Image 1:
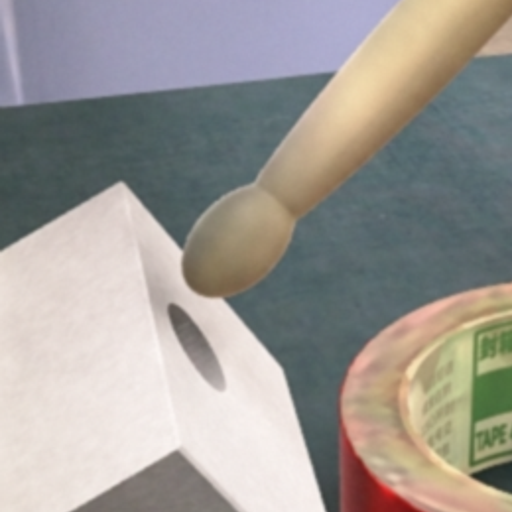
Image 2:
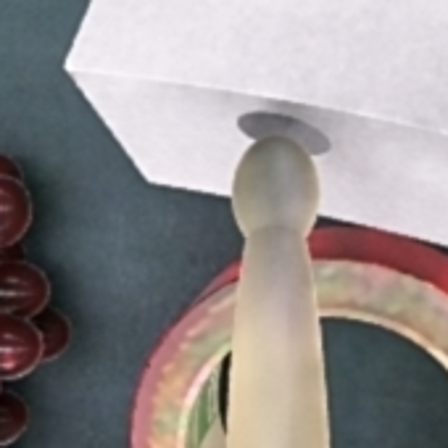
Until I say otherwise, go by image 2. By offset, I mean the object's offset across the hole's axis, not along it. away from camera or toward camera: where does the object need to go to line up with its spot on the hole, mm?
away from camera, 9.9 mm

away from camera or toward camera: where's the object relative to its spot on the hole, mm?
toward camera, 9.9 mm

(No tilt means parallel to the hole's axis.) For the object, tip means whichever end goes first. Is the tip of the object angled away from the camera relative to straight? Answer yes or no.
yes

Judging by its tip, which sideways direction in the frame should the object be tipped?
Right

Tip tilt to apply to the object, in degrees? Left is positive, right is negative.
-15°
